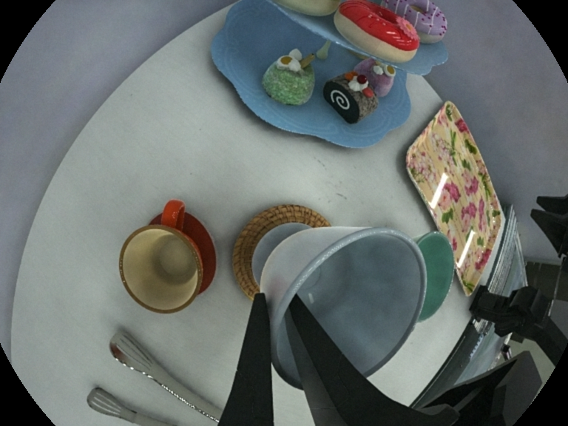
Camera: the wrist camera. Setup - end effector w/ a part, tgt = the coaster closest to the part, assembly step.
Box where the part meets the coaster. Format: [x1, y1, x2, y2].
[160, 140, 410, 390]
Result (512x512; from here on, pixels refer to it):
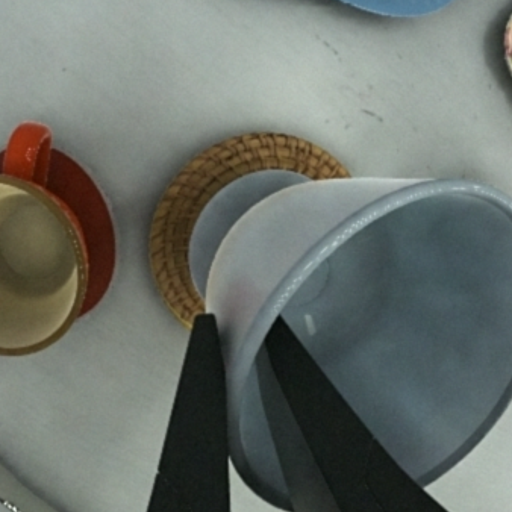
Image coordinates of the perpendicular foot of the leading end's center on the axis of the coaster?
(288, 265)
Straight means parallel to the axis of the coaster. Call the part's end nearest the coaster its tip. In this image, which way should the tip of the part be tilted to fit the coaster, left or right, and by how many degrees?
Right, 5 degrees
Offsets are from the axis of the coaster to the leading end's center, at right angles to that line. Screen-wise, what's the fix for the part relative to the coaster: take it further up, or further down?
Take it further down on the screen.
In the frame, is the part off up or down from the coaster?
up
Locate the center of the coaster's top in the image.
(268, 250)
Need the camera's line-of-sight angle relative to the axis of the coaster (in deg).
19°
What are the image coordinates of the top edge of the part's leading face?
(274, 169)
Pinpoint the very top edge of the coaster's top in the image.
(268, 133)
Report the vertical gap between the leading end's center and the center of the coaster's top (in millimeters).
31.4 mm
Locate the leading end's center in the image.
(271, 252)
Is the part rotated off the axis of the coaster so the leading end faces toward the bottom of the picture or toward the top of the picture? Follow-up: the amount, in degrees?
up, 6°
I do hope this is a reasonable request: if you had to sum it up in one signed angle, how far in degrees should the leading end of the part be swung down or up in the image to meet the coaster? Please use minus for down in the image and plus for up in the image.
-6°
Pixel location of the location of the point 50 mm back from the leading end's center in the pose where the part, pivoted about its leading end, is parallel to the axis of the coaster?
(316, 287)
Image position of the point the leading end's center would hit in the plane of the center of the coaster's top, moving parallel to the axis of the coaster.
(253, 238)
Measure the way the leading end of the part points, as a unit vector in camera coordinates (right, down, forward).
[-0.31, -0.08, 0.95]
